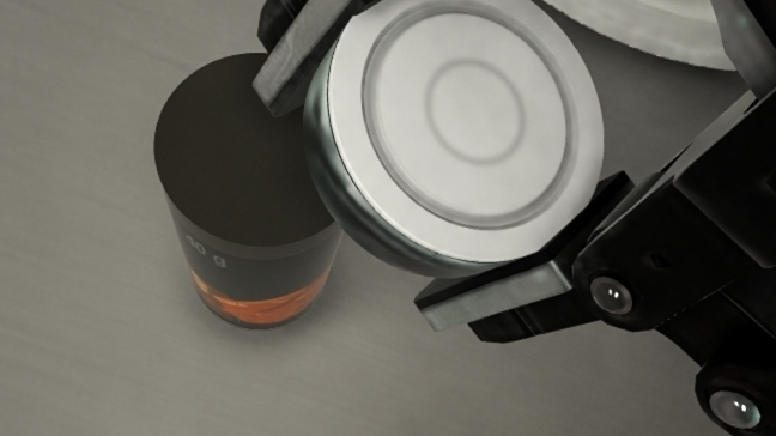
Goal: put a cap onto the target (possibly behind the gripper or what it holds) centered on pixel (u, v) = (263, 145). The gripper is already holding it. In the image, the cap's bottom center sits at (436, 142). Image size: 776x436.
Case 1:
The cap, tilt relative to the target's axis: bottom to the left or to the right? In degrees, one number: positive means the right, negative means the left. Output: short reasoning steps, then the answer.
Bottom at (436, 142)
10 mm back along its center line: (467, 118)
If it were straight, that would be at (453, 112)
The difference has a component of 15.1 px to the right
At about 7.34 px/mm, that's 15.1 / 7.34 = 2.1 mm
Its back end leans asin(2.1 / 10) = 12° that way, so its bottom points to the left
=> -12

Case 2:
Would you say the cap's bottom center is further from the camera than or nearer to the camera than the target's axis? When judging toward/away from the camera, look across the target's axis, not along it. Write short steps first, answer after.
Bottom at (436, 142), target at (263, 145)
Gap along the axis ≈ 35.8 mm
Pushed straight on, it lands at (393, 220)
Its miss has a component of 38.1 px nearer to the camera
Scale that way ≈ 4.85 px/mm
Offset = 38.1 / 4.85 = 7.9 mm
=> Nearer

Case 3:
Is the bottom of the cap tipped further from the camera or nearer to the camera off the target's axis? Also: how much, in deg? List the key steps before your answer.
Bottom at (436, 142)
10 mm back along its center line: (467, 118)
If it were straight, that would be at (453, 112)
The difference has a component of 1.9 px nearer to the camera
At about 6.59 px/mm, that's 1.9 / 6.59 = 0.3 mm
Its back end leans asin(0.3 / 10) = 2° that way, so its bottom points further from the camera
=> Further, 2 degrees
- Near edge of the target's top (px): (234, 244)
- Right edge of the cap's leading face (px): (552, 186)
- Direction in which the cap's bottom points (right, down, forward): [-0.36, 0.20, 0.91]
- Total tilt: 12 degrees
